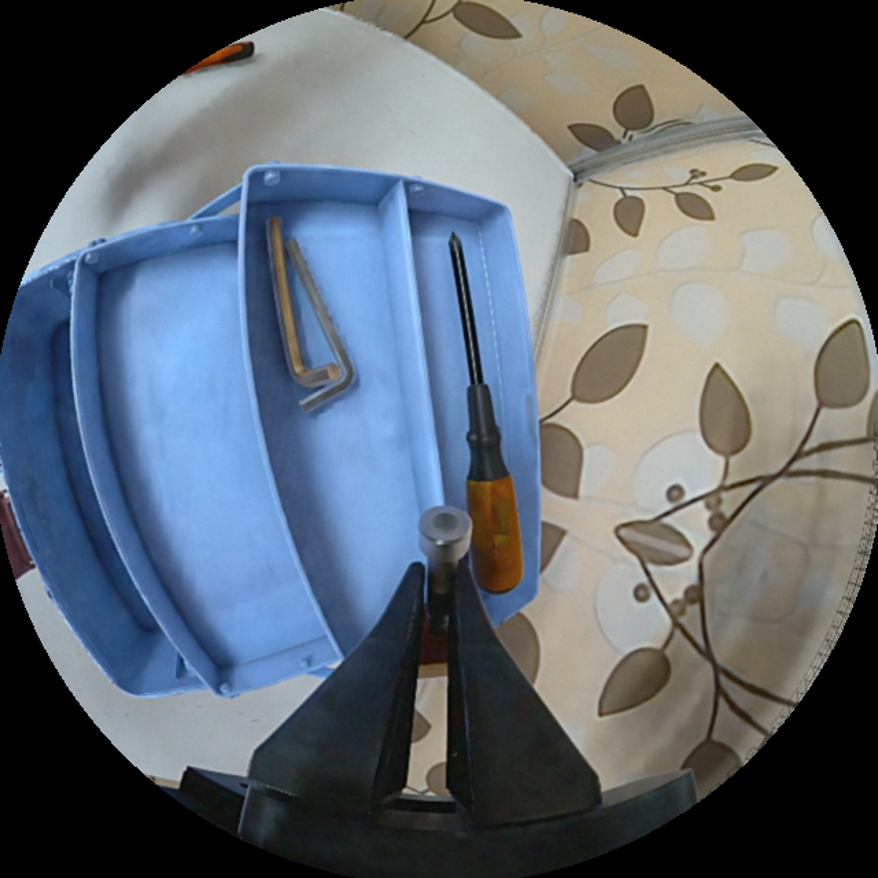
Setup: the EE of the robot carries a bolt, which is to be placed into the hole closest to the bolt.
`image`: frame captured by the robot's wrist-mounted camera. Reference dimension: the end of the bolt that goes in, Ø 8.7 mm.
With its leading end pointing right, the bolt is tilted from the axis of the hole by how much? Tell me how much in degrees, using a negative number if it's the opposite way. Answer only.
0

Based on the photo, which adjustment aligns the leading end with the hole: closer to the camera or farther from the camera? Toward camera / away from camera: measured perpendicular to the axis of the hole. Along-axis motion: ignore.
Farther

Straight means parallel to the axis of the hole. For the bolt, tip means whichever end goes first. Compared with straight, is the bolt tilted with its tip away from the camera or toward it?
It's tilted with its tip toward the camera.

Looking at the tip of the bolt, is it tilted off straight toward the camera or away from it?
Toward

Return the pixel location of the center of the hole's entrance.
[437, 625]

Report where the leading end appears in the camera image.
[438, 619]

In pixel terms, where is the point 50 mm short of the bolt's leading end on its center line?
[444, 537]

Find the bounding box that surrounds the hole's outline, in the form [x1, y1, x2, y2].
[425, 614, 449, 636]

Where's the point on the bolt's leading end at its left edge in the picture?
[426, 618]

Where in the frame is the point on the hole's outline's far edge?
[438, 614]

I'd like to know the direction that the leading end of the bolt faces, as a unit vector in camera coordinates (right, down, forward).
[-0.03, 0.86, 0.51]

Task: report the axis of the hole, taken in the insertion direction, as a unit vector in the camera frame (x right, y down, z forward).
[-0.04, 0.84, 0.53]

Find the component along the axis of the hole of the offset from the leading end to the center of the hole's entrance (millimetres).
10.2 mm

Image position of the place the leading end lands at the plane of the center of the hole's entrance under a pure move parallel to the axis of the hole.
[437, 629]

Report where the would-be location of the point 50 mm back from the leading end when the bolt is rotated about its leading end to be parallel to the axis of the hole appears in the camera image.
[445, 541]
